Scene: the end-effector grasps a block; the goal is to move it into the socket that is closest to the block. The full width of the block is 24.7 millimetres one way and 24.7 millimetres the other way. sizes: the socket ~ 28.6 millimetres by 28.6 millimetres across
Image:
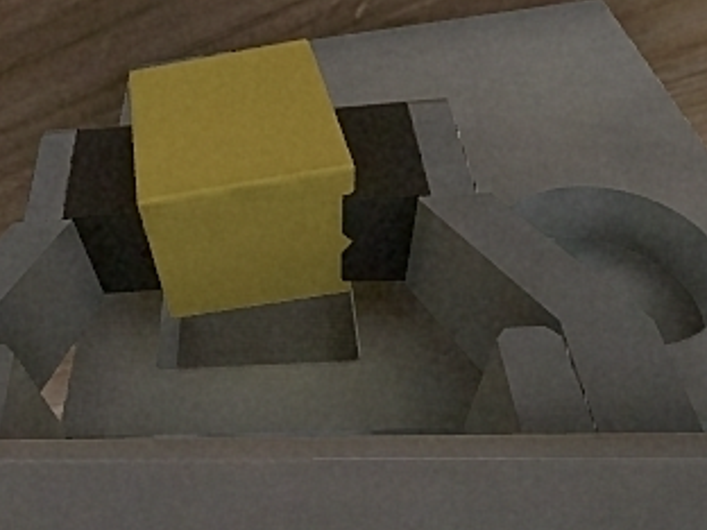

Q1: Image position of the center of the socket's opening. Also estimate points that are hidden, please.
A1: [254, 283]

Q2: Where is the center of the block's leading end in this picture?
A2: [246, 235]

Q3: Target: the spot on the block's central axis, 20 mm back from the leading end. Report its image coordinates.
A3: [233, 139]

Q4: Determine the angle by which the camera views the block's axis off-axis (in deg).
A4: 38°

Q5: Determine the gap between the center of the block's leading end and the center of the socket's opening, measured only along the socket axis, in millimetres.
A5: 8.9 mm

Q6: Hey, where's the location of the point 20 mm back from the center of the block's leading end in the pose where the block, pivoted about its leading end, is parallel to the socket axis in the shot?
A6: [224, 133]

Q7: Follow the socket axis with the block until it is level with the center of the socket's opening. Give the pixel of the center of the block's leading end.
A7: [255, 273]

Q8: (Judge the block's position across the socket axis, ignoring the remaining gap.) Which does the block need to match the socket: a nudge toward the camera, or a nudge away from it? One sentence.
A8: It needs a nudge toward the camera.

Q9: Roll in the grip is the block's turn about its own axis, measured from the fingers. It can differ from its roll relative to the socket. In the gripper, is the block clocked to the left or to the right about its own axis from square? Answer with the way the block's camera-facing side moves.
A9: right

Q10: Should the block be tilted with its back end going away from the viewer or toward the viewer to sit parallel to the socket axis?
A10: away

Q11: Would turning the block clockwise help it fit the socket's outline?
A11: Yes.

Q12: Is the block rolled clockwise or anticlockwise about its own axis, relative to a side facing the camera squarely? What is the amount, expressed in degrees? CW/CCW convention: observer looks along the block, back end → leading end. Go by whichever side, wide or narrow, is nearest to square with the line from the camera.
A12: anticlockwise, 3°

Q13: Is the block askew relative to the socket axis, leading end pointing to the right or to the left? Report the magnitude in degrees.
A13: left, 3°
